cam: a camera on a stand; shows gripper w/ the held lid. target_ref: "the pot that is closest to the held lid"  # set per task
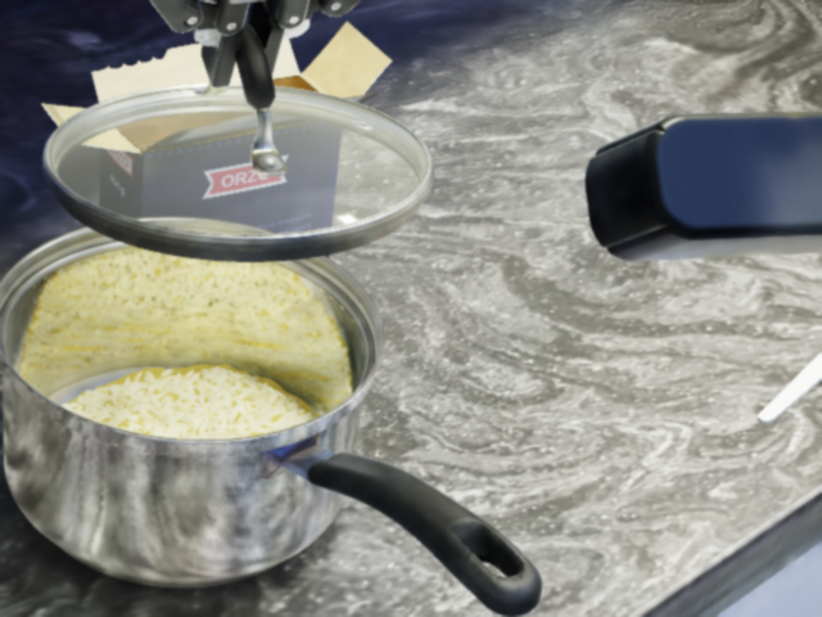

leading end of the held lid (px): (238, 183)
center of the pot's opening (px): (188, 322)
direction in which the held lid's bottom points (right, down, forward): [-0.06, 0.90, 0.44]
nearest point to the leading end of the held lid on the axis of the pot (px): (199, 186)
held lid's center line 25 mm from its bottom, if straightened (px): (243, 133)
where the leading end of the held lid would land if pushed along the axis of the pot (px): (227, 320)
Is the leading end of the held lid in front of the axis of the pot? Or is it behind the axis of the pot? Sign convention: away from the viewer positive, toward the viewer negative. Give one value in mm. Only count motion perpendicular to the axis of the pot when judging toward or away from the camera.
+4.7
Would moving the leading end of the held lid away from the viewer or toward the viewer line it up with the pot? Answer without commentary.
toward
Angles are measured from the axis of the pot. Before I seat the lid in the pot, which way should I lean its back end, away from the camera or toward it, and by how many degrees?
Toward the camera, by 7.8 degrees.
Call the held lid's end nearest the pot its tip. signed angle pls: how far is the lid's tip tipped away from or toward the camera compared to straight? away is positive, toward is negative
-7.8°
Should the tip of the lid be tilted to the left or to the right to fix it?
The tip should be tilted to the left.
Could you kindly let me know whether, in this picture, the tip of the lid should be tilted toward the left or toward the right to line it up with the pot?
The tip should be tilted toward the left.
